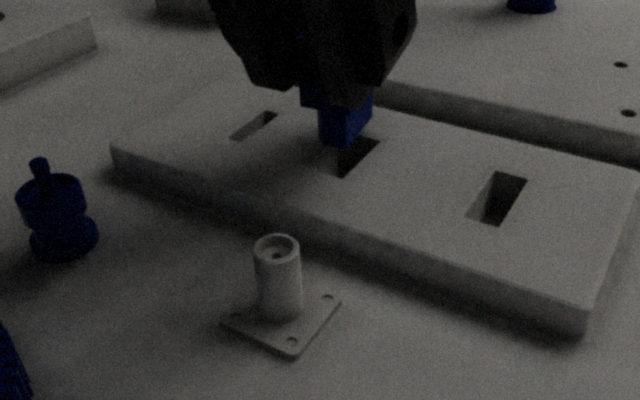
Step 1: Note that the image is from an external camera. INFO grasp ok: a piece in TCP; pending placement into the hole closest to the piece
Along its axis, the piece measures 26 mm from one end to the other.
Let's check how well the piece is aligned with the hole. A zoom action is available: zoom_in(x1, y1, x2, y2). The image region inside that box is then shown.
zoom_in(270, 100, 390, 220)
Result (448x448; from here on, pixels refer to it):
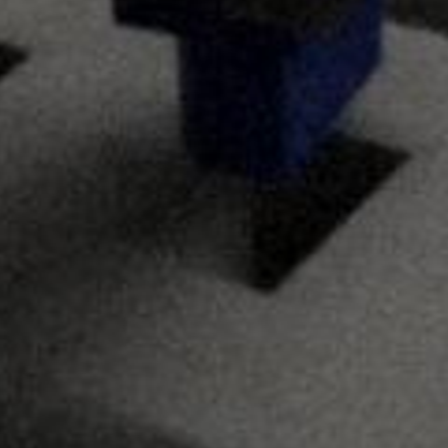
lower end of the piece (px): (278, 110)
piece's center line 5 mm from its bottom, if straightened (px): (277, 41)
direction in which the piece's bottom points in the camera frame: [0.05, 0.81, 0.58]
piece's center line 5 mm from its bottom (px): (276, 41)
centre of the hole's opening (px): (274, 199)

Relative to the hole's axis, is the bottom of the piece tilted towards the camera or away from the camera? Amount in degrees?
0°
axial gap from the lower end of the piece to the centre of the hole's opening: 3.4 mm
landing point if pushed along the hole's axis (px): (279, 156)

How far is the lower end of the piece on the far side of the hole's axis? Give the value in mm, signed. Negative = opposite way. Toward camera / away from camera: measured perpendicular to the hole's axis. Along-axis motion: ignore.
5.4

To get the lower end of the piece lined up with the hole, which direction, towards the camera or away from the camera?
towards
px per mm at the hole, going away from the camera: 8.3
